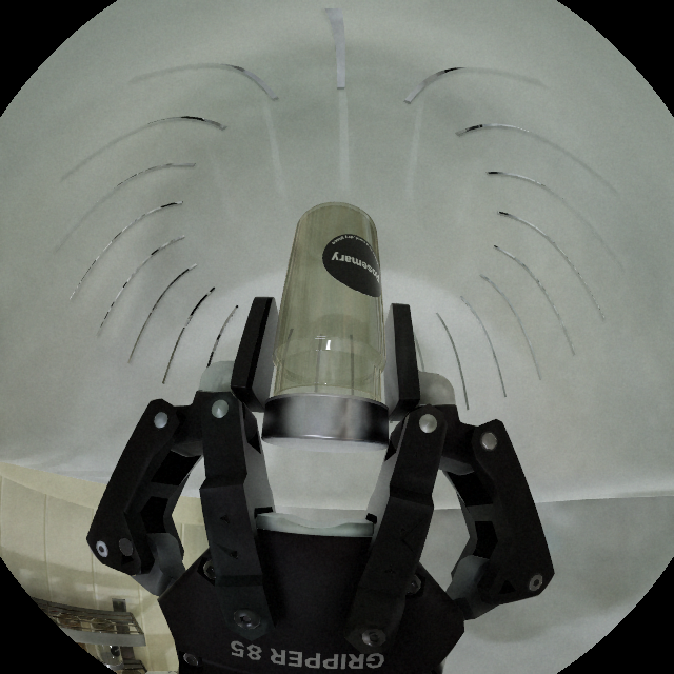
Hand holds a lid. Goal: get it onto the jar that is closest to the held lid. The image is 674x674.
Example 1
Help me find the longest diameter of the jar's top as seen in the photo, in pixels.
109 px

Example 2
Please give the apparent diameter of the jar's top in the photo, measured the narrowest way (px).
29 px

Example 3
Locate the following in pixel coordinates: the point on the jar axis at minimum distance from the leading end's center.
(326, 408)

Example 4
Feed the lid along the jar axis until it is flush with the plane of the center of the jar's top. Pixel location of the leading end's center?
(327, 403)

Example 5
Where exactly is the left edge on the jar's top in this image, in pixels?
(273, 398)

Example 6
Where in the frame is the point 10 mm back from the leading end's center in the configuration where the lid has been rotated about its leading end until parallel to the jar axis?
(325, 437)

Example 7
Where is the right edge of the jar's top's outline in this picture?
(381, 404)

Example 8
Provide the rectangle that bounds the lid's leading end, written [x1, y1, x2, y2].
[264, 391, 389, 421]

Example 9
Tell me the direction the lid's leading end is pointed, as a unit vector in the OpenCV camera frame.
[0.04, -0.88, 0.48]

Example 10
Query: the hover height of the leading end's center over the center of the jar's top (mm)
2 mm

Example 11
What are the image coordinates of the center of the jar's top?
(327, 402)

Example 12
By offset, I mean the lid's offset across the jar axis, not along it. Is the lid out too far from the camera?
Yes

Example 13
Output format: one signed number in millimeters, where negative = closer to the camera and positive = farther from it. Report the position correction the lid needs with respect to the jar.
-2

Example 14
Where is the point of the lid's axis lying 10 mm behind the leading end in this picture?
(325, 437)
